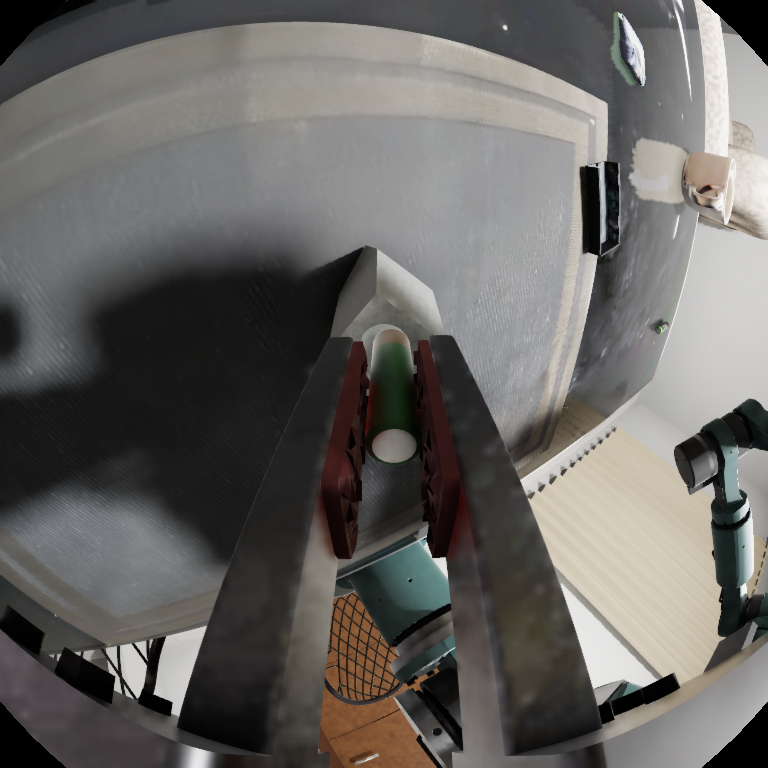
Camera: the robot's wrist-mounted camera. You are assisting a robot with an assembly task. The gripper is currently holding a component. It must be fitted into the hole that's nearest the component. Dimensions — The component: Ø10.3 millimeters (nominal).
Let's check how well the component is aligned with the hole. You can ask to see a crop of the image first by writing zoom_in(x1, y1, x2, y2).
zoom_in(270, 210, 510, 450)
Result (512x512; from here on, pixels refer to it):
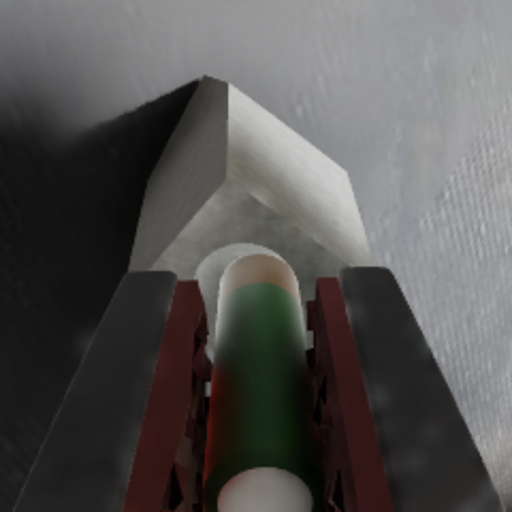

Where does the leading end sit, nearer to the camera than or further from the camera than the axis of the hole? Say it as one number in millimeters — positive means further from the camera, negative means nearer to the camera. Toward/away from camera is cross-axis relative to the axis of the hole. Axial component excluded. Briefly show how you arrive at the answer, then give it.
Leading end at (258, 284), hole at (243, 286)
Gap along the axis ≈ 5.2 mm
Pushed straight in, it lands at (257, 263)
Its miss has a component of 22.3 px nearer to the camera
Scale that way ≈ 5.95 px/mm
Offset = 22.3 / 5.95 = 3.7 mm
Final answer: -3.7

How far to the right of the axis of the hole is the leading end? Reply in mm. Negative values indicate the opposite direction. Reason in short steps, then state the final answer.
Leading end at (258, 284), hole at (243, 286)
Gap along the axis ≈ 5.2 mm
Pushed straight in, it lands at (257, 263)
Its miss has a component of 14.9 px to the right
Scale that way ≈ 7.15 px/mm
Offset = 14.9 / 7.15 = 2.1 mm
Final answer: 2.1

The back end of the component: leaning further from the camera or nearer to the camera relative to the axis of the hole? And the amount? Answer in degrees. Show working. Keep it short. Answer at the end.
Leading end at (258, 284)
30 mm back along its center line: (262, 408)
If it were straight, that would be at (266, 451)
The difference has a component of 39.6 px nearer to the camera
At about 7.05 px/mm, that's 39.6 / 7.05 = 5.6 mm
Its back end leans asin(5.6 / 30) = 11° that way, so its leading end points further from the camera
Final answer: Nearer, 11°

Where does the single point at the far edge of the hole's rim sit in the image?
(245, 326)

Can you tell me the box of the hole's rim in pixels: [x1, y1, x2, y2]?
[193, 243, 293, 326]

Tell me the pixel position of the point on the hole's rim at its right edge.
(293, 284)
